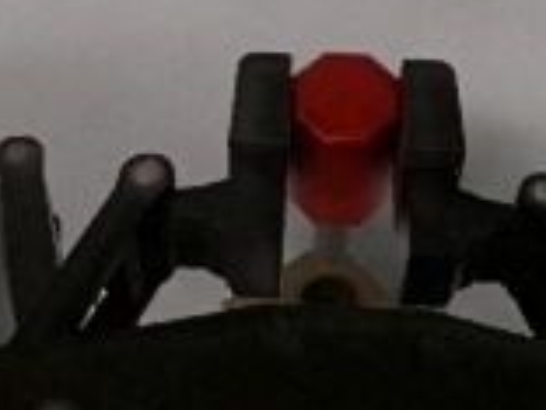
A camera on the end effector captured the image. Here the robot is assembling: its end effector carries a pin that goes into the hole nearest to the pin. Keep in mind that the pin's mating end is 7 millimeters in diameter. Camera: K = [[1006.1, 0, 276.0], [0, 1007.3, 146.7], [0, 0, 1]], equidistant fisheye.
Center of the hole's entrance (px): [328, 299]
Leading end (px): [329, 251]
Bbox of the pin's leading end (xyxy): [311, 234, 348, 268]
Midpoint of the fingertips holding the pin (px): [343, 90]
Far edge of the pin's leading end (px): [329, 234]
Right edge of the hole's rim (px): [357, 297]
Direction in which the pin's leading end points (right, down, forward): [0.00, 0.49, 0.87]
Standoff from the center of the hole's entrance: 22.5 mm
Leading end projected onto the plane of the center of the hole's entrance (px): [333, 318]
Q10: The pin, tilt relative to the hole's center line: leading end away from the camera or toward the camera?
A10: Away
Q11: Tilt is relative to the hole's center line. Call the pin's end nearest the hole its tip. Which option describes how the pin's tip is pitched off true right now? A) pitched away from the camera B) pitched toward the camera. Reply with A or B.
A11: A
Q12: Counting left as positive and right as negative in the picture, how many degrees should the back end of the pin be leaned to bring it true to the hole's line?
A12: 4°
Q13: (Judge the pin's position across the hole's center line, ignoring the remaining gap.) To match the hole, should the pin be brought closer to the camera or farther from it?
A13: Farther
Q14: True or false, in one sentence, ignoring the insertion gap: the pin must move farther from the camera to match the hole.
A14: True, it must move farther from the camera.
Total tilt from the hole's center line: 15°
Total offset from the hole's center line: 4.9 mm
